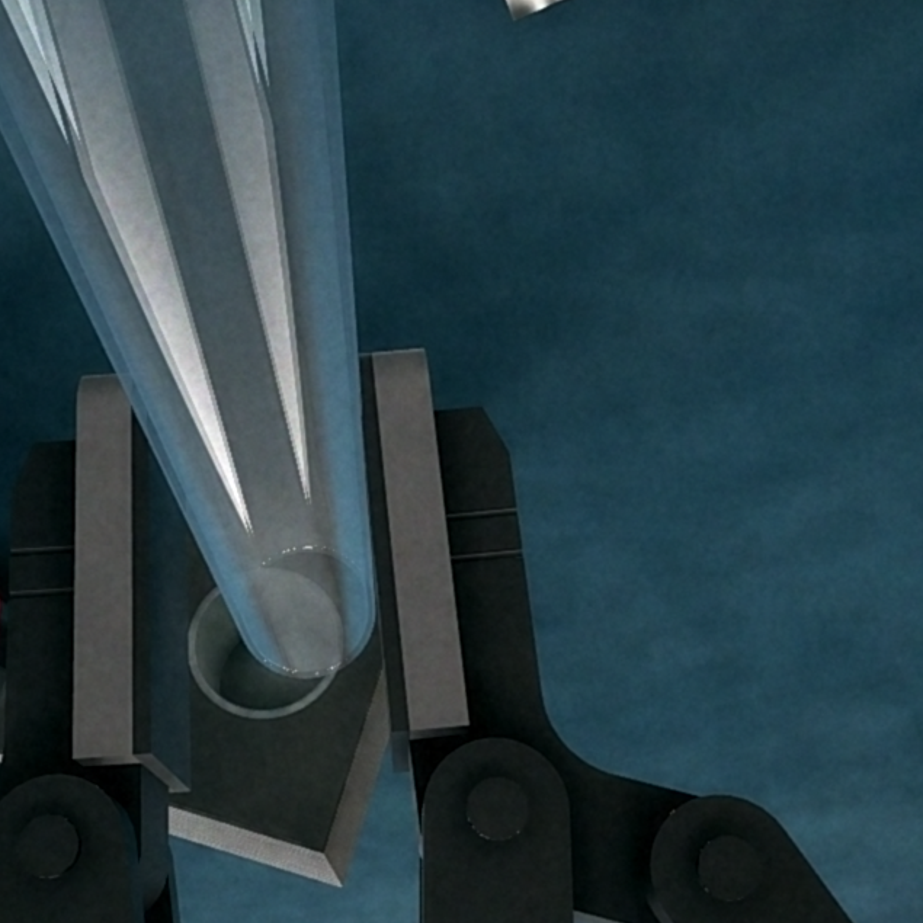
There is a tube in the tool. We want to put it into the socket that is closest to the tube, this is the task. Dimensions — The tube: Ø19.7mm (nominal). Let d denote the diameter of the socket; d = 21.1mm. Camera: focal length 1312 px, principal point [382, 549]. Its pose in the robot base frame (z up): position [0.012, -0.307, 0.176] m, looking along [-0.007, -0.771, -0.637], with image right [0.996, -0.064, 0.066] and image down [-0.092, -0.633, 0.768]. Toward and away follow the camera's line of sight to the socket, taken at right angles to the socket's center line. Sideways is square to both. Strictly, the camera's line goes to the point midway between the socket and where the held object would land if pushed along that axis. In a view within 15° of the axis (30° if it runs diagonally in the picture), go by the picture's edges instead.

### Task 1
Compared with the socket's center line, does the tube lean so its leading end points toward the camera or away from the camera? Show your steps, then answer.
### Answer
Leading end at [306, 611]
50 mm back along its center line: [275, 490]
If it were straight, that would be at [263, 465]
The difference has a component of 27.2 px toward the camera
At about 8.46 px/mm, that's 27.2 / 8.46 = 3.2 mm
Its back end leans asin(3.2 / 50) = 4° that way, so its leading end points away from the camera
=> away

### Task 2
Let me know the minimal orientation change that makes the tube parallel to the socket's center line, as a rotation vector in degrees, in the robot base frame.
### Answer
[-3, 0, 1]

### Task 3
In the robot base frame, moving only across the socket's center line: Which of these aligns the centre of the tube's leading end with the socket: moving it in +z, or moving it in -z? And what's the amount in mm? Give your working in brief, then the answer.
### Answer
Move right ≈ -7.2 mm, along [0.96, 0.08, -0.25]
Move away from the camera ≈ 0.8 mm, along [-0.26, 0.30, -0.92]
z: -7.2 × -0.25 + 0.8 × -0.92 = 1.1 mm
=> +z, 1.1 mm

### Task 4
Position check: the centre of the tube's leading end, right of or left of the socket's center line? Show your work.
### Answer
Leading end at [306, 611], socket at [265, 641]
Gap along the axis ≈ 8.8 mm
Pushed straight in, it lands at [312, 629]
Its miss has a component of 48.1 px right
Scale that way ≈ 6.72 px/mm
Offset = 48.1 / 6.72 = 7.2 mm
=> right

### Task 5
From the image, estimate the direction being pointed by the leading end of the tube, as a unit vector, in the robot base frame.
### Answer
[-0.02, -0.93, -0.37]

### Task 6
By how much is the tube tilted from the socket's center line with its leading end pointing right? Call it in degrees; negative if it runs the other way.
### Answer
0

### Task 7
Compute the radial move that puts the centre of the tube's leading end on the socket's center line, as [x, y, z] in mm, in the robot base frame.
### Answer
[-7.1, -0.4, 1.1]

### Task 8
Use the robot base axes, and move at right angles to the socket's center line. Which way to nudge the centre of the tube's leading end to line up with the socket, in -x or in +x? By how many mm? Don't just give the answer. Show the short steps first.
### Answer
Move right ≈ -7.2 mm, along [0.96, 0.08, -0.25]
Move away from the camera ≈ 0.8 mm, along [-0.26, 0.30, -0.92]
x: -7.2 × 0.96 + 0.8 × -0.26 = -7.1 mm
=> -x, 7.1 mm

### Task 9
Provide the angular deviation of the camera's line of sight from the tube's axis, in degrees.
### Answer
15°

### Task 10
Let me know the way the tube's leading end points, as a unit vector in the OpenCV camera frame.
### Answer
[0.01, 0.30, 0.95]

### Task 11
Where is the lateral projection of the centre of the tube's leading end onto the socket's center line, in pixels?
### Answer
[257, 623]
